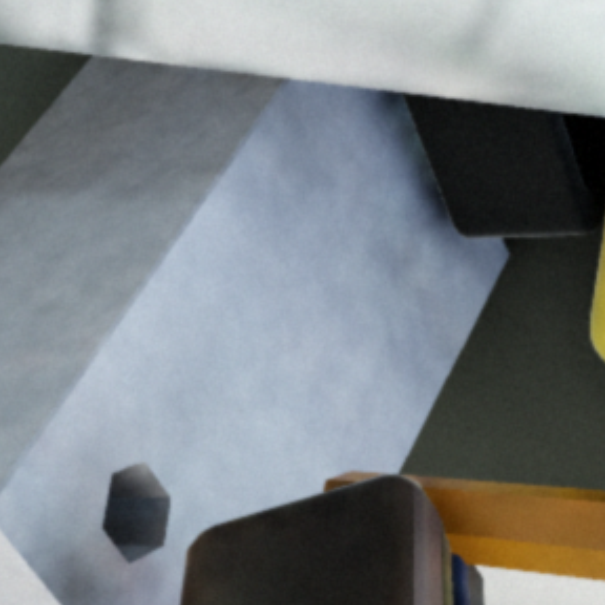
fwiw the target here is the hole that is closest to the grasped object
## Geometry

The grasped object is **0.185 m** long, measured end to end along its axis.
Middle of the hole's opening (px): (137, 512)
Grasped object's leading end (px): (337, 508)
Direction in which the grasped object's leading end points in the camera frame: [-0.70, -0.04, 0.71]
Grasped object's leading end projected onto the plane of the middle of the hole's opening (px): (105, 511)
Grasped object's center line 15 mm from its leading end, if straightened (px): (485, 507)

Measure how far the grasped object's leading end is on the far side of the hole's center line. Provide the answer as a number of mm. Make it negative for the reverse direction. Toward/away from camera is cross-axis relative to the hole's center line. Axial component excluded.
-4.7

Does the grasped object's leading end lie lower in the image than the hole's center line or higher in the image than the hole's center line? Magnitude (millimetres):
0.1 mm higher

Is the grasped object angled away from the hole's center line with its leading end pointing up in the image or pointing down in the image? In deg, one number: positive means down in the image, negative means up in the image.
-5
